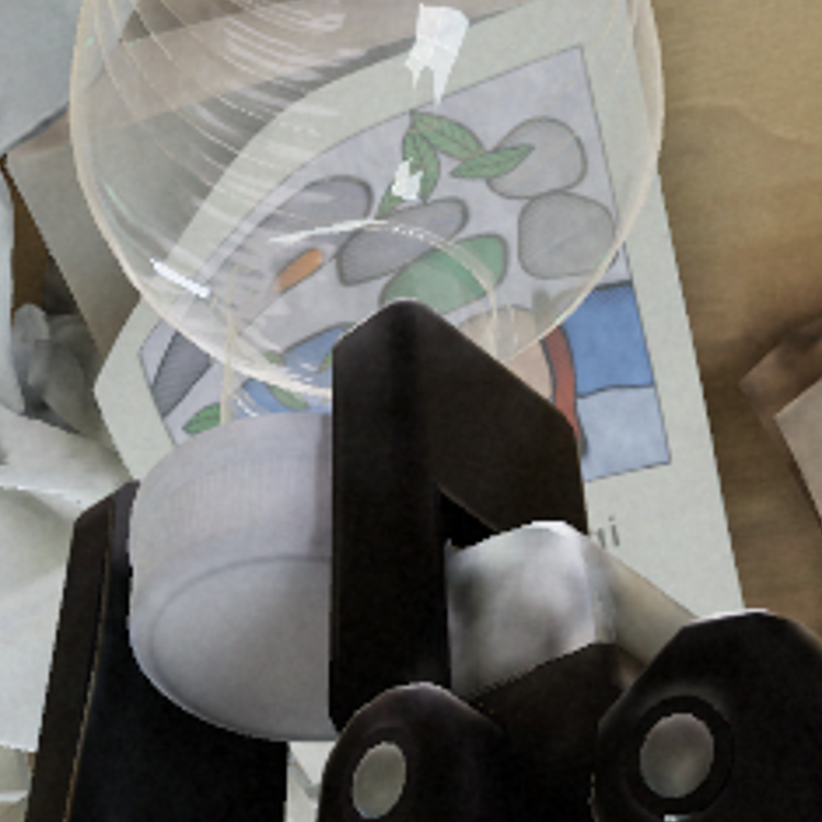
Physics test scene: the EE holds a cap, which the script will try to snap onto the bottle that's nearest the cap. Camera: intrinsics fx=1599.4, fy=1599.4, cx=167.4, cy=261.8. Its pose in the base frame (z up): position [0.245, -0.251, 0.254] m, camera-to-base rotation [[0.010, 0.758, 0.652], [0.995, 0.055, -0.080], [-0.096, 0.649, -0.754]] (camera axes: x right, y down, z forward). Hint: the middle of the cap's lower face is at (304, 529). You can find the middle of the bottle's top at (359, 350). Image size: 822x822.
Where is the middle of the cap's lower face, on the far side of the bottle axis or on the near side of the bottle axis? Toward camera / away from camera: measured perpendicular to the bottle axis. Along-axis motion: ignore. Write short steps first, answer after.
Leading end at (304, 529), bottle at (359, 350)
Gap along the axis ≈ 18.7 mm
Pushed straight on, it lands at (310, 370)
Its miss has a component of 21.3 px to the far side
Scale that way ≈ 8.01 px/mm
Offset = 21.3 / 8.01 = 2.7 mm
So: far side
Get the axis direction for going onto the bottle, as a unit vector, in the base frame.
[0.00, 0.00, -1.00]
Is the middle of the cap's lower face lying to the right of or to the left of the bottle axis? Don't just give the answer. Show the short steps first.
Leading end at (304, 529), bottle at (359, 350)
Gap along the axis ≈ 18.7 mm
Pushed straight on, it lands at (310, 370)
Its miss has a component of 48.4 px left
Scale that way ≈ 11.18 px/mm
Offset = 48.4 / 11.18 = 4.3 mm
So: left
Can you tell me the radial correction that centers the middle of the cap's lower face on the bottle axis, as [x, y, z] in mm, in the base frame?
[-2.8, 4.2, 0.0]
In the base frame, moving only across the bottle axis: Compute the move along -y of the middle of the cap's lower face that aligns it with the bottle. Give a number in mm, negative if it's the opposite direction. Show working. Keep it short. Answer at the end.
Move right ≈ 4.3 mm, along [-0.04, 1.00, 0.00]
Move to the far side ≈ -2.7 mm, along [1.00, 0.04, 0.00]
y: 4.3 × 1.0 + -2.7 × 0.04 = 4.2 mm
So: -4.2
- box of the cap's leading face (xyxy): [132, 410, 479, 633]
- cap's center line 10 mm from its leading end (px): (302, 631)
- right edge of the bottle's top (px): (517, 355)
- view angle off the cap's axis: 51°
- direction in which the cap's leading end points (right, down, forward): [0.08, -0.66, 0.75]
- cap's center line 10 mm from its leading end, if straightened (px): (300, 630)
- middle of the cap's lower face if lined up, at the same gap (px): (358, 510)
